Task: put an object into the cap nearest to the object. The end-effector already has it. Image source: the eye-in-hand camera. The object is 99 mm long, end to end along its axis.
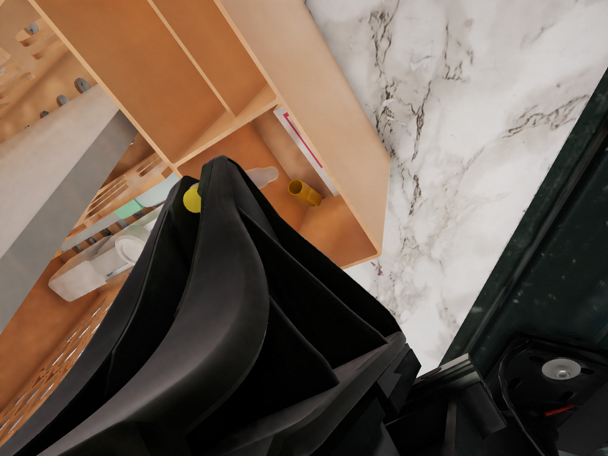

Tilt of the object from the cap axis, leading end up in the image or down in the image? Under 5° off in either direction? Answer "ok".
up
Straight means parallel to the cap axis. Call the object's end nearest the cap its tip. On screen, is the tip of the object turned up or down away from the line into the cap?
up
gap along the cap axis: 25.1 mm
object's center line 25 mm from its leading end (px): (259, 177)
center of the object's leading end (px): (271, 173)
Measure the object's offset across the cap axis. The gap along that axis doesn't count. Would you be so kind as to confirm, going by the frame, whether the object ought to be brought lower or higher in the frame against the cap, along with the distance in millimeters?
Lower, 0.9 mm
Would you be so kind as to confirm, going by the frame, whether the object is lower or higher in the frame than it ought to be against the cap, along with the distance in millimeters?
Higher, 0.9 mm
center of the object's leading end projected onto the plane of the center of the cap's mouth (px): (290, 186)
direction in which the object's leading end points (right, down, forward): [0.15, -0.21, 0.97]
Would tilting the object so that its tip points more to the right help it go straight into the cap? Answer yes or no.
yes
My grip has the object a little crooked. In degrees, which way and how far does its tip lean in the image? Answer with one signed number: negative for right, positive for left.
11°
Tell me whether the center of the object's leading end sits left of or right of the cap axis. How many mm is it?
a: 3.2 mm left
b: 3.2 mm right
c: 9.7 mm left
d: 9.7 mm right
a
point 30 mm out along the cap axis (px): (273, 171)
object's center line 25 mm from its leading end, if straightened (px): (248, 157)
